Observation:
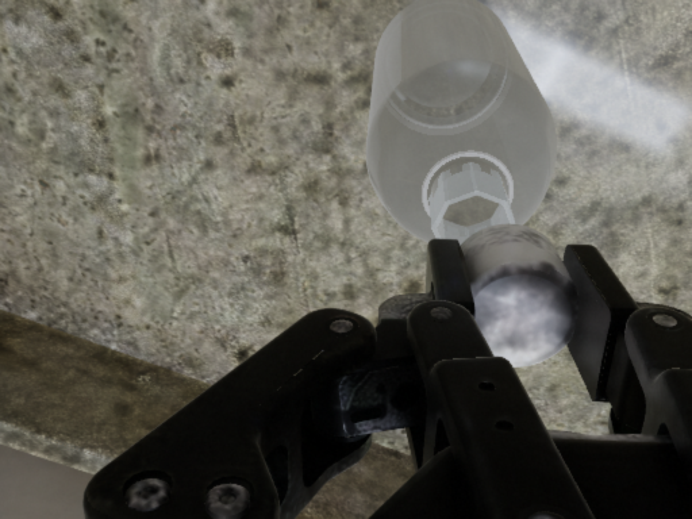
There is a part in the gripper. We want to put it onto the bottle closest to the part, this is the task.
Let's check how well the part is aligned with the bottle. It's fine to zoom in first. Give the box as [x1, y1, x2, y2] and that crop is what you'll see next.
[340, 160, 580, 400]
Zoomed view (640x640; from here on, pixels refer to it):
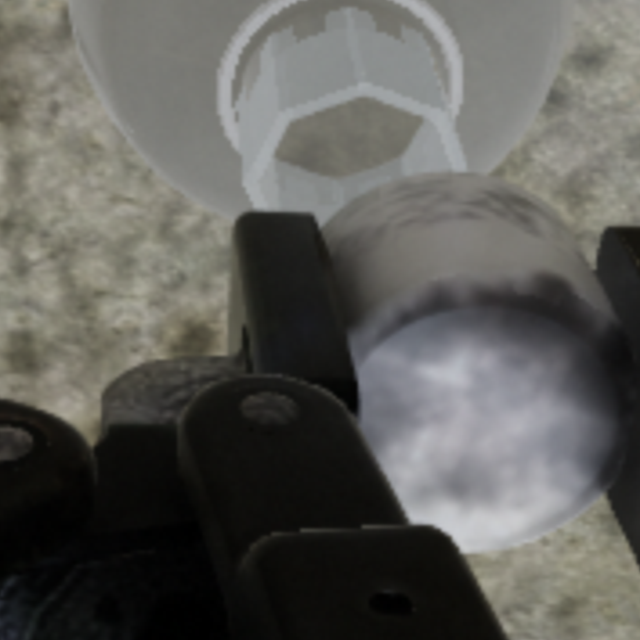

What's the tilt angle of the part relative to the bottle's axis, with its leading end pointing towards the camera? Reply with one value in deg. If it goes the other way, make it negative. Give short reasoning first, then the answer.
If it were straight, the part would be seen about 34° from end-on
It's seen about 28° from end-on
Its rear end leans 34 - 28 = 6° nearer to the camera, so its leading end points further from the camera
So: -6

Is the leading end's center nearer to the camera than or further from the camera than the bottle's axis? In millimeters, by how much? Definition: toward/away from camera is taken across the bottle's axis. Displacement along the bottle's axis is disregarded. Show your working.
Leading end at [437, 308], bottle at [357, 184]
Gap along the axis ≈ 17.9 mm
Pushed straight on, it lands at [415, 215]
Its miss has a component of 42.5 px further from the camera
Scale that way ≈ 8.31 px/mm
Offset = 42.5 / 8.31 = 5.1 mm
So: 5.1 mm further

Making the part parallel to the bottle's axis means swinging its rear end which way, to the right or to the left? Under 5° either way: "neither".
neither

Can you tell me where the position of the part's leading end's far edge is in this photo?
[463, 432]

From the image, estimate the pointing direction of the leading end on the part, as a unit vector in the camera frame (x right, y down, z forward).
[0.06, -0.43, 0.90]

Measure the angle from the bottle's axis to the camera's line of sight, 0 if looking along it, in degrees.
29

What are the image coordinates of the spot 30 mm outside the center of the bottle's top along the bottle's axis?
[387, 345]

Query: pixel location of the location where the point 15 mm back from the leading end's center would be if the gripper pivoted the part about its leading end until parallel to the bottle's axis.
[459, 399]

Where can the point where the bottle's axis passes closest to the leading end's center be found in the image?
[374, 275]
